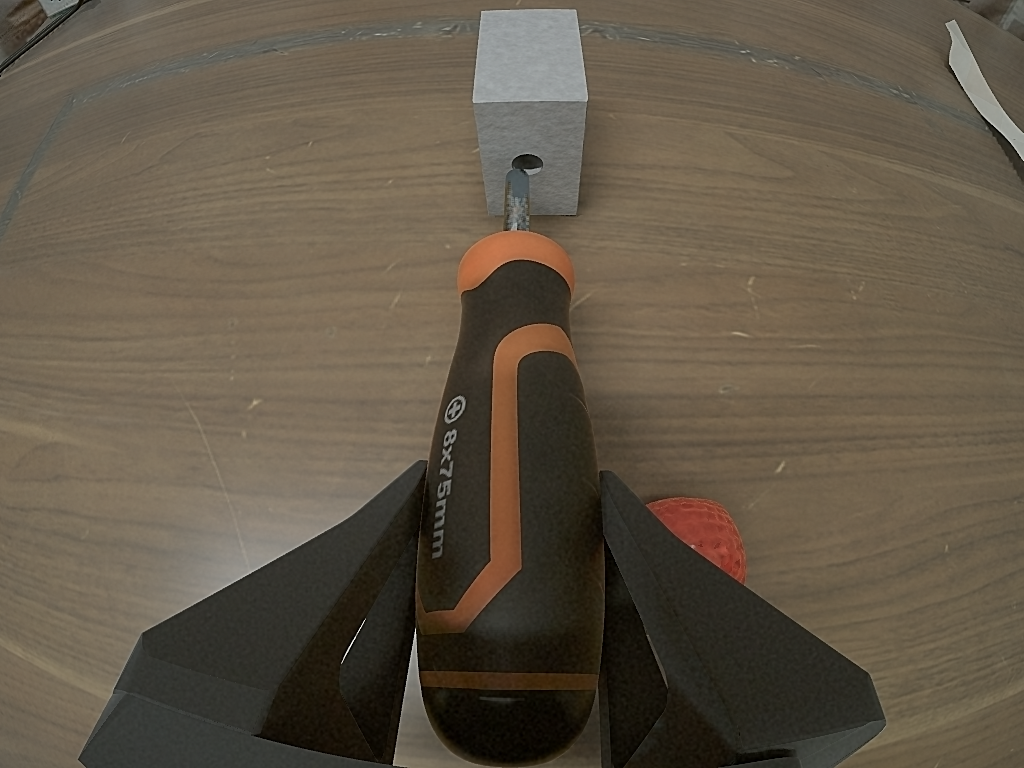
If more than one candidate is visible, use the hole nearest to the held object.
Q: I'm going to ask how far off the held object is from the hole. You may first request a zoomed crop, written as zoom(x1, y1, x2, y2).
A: zoom(450, 130, 590, 270)
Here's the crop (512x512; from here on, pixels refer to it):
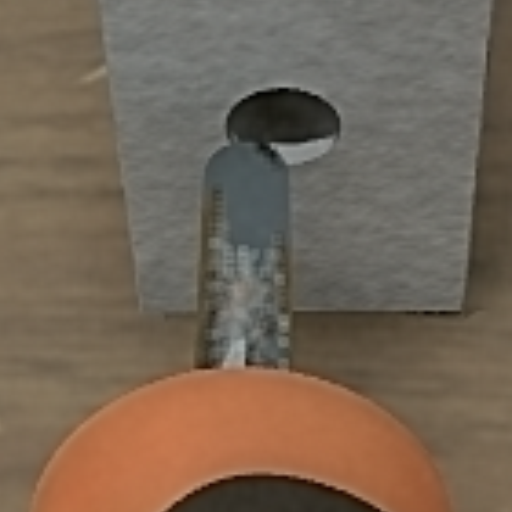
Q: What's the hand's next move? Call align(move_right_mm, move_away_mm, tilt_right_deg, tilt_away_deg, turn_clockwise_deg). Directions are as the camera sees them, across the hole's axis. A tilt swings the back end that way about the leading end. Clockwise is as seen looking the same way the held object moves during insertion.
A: align(3.5, -0.2, 0, 16, 0)
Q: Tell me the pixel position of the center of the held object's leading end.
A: (246, 176)
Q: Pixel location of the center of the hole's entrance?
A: (283, 126)
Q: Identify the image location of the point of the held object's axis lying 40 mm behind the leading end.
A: (243, 443)
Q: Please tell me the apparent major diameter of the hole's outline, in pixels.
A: 117 px
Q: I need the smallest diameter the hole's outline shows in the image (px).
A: 76 px
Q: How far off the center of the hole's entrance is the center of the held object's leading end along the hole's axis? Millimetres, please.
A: 6 mm
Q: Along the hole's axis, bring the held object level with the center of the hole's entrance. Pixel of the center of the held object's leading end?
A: (247, 127)
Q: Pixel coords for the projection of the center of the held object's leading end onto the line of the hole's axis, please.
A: (283, 175)
